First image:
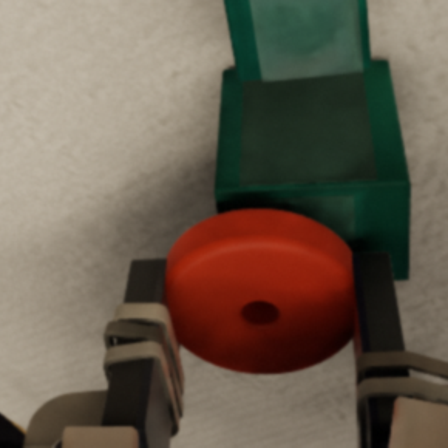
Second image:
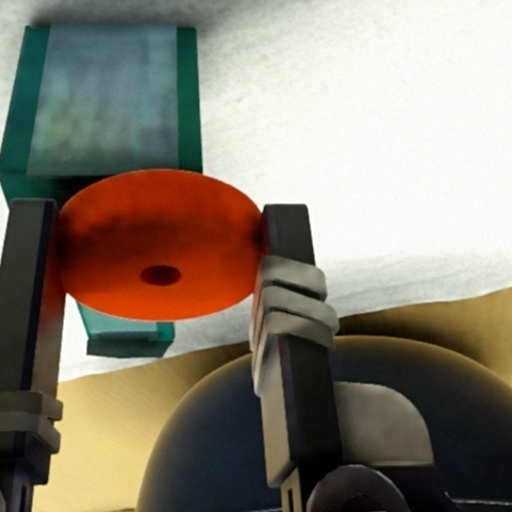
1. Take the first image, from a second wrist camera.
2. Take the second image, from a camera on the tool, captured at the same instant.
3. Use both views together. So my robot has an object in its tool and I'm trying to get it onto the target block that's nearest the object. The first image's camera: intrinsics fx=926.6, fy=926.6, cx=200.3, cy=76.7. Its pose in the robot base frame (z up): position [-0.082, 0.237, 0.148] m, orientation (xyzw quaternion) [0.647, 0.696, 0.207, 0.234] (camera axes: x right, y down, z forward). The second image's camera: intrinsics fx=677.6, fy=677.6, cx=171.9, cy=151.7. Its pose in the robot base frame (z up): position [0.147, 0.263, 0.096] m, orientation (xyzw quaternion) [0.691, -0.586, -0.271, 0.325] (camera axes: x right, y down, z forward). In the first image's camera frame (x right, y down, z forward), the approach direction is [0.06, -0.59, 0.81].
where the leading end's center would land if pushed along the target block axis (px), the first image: [261, 256]
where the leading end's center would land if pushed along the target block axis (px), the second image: [160, 207]
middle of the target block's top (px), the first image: [314, 242]
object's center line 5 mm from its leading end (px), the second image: [160, 254]
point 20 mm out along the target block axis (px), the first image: [319, 329]
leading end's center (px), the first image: [261, 275]
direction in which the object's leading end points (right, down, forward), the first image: [0.07, -0.58, 0.81]
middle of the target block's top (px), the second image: [105, 218]
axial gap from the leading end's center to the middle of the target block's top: 4.5 mm
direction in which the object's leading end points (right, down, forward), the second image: [-0.02, -0.77, 0.64]
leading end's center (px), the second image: [160, 229]
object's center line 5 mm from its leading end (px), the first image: [260, 296]

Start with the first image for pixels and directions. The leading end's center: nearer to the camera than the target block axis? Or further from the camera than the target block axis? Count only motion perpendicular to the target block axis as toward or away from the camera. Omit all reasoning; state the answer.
further

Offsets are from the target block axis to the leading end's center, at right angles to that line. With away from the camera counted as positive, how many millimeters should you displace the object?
-3.8 mm
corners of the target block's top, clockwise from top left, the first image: [214, 195], [409, 186], [407, 286], [228, 292]
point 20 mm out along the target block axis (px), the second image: [98, 320]
